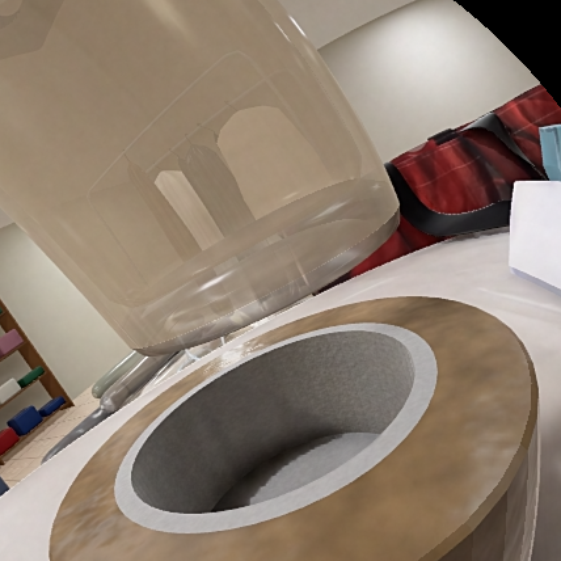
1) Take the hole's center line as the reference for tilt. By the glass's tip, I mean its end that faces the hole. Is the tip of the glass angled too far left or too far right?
Too far right

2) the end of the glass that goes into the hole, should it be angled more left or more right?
left

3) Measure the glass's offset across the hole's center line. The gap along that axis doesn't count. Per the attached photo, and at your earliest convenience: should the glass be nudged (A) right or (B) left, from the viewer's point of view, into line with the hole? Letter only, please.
B

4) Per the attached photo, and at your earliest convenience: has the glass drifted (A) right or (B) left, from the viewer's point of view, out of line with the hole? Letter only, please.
A

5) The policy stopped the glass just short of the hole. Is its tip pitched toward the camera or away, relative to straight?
Its tip is pitched away from the camera.

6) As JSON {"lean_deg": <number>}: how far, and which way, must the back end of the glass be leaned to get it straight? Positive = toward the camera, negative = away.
{"lean_deg": -3}
